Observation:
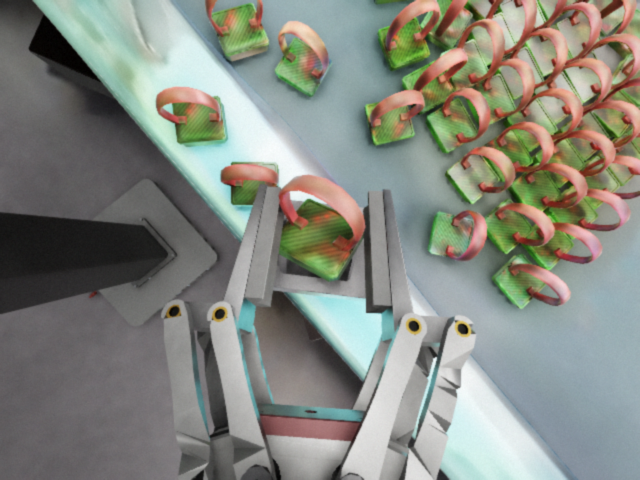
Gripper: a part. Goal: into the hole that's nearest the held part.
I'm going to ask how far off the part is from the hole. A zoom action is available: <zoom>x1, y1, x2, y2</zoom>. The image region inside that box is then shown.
<zoom>260, 140, 430, 310</zoom>
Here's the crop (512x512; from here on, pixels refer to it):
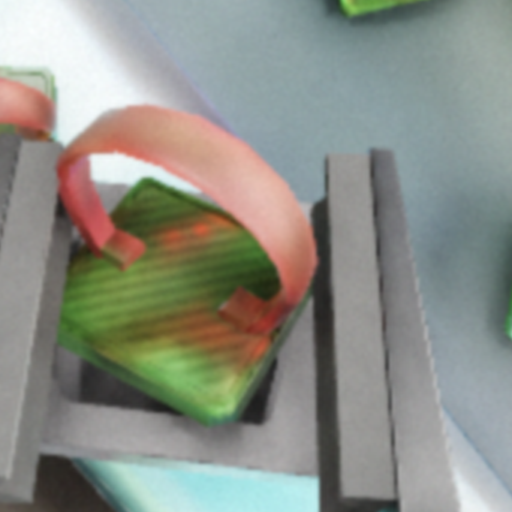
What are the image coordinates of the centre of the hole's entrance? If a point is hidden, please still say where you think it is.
x=175, y=315
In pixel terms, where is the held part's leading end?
x=180, y=307
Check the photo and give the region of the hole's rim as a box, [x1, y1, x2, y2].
[44, 213, 299, 428]
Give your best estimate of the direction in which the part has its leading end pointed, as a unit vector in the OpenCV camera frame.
[0.01, 0.54, 0.84]
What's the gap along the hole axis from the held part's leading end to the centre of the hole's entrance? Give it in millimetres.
Hard to tell from this far: roughly 0 to 16 mm. A closer look would help.
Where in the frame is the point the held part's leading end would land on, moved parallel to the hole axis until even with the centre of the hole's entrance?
x=181, y=316
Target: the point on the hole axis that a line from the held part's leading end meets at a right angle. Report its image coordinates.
x=174, y=306
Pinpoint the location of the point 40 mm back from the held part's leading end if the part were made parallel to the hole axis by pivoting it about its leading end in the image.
x=175, y=236
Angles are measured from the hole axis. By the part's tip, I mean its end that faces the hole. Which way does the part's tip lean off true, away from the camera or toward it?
Toward
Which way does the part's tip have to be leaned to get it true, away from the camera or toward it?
Away
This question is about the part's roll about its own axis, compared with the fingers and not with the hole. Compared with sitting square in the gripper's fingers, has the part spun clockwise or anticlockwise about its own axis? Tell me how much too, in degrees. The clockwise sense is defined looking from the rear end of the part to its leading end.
Clockwise, 28 degrees
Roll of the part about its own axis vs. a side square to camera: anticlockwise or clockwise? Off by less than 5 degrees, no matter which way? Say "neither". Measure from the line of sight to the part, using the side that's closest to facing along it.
Clockwise
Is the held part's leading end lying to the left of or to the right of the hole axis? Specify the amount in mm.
Right, 1.3 mm
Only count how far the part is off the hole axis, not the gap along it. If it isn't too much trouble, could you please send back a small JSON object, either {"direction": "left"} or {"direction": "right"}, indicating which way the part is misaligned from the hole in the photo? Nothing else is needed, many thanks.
{"direction": "right"}
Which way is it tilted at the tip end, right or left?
left
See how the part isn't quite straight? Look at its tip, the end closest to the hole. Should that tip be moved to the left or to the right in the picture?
Right
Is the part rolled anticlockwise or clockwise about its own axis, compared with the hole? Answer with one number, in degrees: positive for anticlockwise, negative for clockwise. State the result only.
-24
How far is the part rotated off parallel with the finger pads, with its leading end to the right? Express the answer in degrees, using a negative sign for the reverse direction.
0
